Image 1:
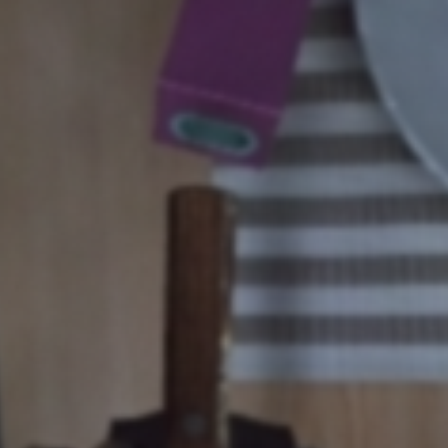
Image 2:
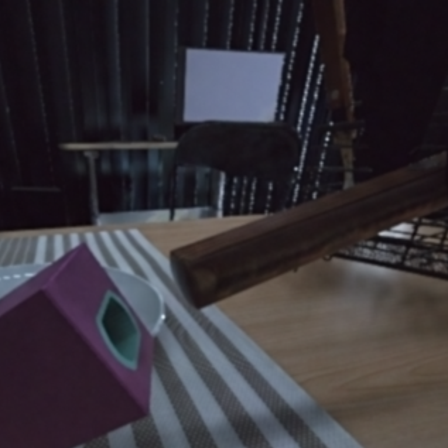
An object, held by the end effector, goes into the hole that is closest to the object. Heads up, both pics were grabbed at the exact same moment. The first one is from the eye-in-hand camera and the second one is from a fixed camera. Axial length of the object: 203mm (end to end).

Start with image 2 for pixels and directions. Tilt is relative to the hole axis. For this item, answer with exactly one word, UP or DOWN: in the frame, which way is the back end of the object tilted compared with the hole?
DOWN
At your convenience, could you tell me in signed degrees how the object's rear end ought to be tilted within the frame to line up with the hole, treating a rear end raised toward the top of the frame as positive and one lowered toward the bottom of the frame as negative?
+9°
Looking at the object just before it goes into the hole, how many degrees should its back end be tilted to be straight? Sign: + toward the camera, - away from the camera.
+17°
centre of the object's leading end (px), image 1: [202, 186]
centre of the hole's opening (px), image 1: [213, 134]
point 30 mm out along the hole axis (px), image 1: [186, 229]
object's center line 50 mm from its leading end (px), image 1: [195, 372]
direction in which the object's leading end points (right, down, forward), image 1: [0.05, -0.99, 0.13]
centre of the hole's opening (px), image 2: [121, 327]
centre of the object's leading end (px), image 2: [175, 282]
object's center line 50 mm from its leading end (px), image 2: [371, 208]
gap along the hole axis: 18 mm
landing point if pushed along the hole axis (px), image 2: [115, 316]
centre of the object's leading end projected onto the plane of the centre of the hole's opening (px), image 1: [218, 130]
